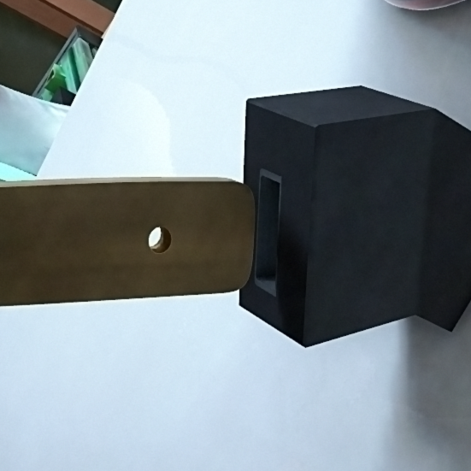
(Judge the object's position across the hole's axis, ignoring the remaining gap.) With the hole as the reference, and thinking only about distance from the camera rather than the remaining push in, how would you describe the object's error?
Closer to the camera than the target
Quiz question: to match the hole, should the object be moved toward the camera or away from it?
Away from it
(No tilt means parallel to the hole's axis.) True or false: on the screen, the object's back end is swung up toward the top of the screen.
True
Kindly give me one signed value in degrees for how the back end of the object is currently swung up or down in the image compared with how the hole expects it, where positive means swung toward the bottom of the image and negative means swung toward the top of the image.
-9°
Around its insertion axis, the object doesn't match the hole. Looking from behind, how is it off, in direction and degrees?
Counter-clockwise by 7°
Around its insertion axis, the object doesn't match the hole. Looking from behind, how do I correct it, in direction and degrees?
Clockwise by 7°
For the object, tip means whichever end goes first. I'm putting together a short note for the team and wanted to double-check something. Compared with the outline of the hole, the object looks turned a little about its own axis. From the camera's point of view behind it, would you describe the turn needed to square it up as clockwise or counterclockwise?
Clockwise
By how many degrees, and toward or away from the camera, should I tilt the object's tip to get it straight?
7 degrees, away from the camera.
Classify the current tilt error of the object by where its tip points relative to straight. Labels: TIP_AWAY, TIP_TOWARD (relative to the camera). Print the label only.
TIP_TOWARD
